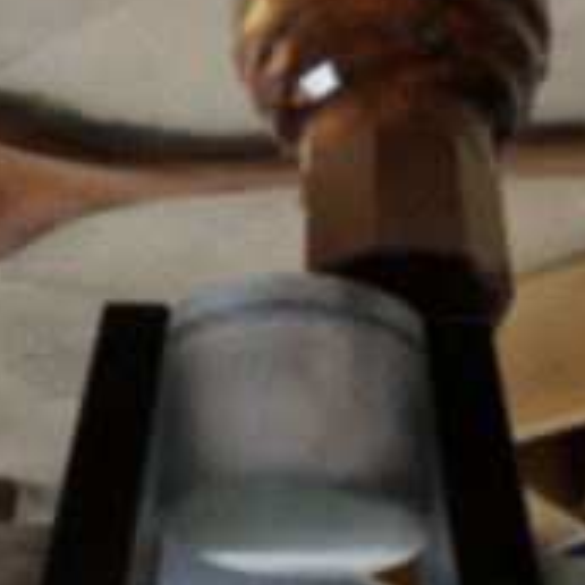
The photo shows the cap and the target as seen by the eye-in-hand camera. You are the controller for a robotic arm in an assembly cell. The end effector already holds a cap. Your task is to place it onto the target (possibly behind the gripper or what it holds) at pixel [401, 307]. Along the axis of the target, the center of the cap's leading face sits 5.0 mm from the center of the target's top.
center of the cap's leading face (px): (295, 344)
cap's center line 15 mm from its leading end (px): (292, 480)
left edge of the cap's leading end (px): (161, 341)
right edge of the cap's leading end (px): (433, 347)
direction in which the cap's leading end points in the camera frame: [0.08, -0.73, 0.68]
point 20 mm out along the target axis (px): (409, 484)
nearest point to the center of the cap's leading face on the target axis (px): (403, 348)
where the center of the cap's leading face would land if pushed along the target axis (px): (296, 304)
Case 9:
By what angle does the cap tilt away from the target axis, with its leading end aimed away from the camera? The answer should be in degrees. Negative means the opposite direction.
-1
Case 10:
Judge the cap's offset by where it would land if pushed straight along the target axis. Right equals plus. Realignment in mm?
11.6 mm
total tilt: 1 deg
